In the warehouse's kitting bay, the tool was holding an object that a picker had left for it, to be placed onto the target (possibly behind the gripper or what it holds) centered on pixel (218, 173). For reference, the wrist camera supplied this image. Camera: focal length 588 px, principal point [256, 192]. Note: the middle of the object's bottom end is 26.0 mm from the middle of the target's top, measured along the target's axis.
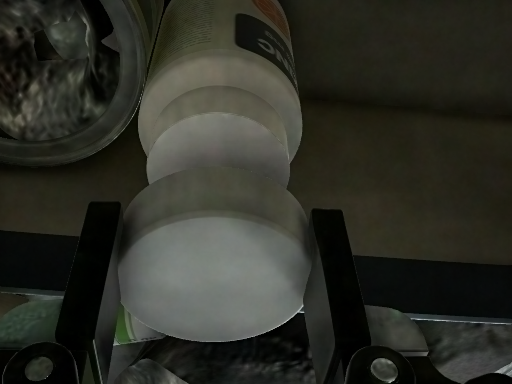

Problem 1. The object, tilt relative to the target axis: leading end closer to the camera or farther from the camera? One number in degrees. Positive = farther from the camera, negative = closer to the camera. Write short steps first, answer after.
If it were straight, the object would be seen about 44° from end-on
It's seen about 46° from end-on
Its back end leans 46 - 44 = 2° farther from the camera, so its leading end points closer to the camera
Answer: -2
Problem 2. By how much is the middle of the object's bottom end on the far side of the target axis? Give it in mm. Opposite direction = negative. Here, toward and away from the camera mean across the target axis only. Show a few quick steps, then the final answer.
Leading end at [215, 237], target at [218, 173]
Gap along the axis ≈ 26.0 mm
Pushed straight on, it lands at [218, 174]
Its miss has a component of 0.6 px farther from the camera
Scale that way ≈ 2.77 px/mm
Offset = 0.6 / 2.77 = 0.2 mm
Answer: 0.2
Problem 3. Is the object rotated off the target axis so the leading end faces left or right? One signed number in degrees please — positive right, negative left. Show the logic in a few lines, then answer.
Leading end at [215, 237]
10 mm back along its center line: [214, 267]
If it were straight, that would be at [214, 266]
The difference has a component of 0.9 px right
At about 4.2 px/mm, that's 0.9 / 4.2 = 0.2 mm
Its back end leans asin(0.2 / 10) = 1° that way, so its leading end points left
Answer: -1
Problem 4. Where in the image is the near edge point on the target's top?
[221, 111]
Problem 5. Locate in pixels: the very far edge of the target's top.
[216, 227]
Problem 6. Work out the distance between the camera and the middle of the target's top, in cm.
16.8 cm
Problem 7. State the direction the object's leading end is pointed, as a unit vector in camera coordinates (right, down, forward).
[-0.04, -0.67, 0.74]
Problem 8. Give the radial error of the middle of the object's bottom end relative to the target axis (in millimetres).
0.2 mm
